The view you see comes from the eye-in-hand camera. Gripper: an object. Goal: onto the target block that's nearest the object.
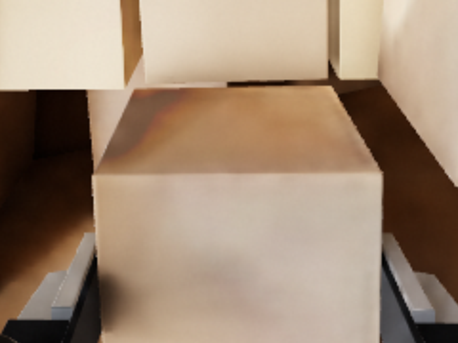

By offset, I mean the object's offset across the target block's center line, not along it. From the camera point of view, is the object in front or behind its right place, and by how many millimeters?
In front, 7 mm

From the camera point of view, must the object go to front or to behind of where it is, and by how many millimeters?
To behind, 7 mm

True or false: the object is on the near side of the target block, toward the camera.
True

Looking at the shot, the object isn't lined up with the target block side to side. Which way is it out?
Right

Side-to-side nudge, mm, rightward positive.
-30 mm

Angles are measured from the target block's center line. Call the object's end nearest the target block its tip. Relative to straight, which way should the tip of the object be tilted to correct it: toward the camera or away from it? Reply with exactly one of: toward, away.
toward

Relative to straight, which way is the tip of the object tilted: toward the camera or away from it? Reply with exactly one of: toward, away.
away
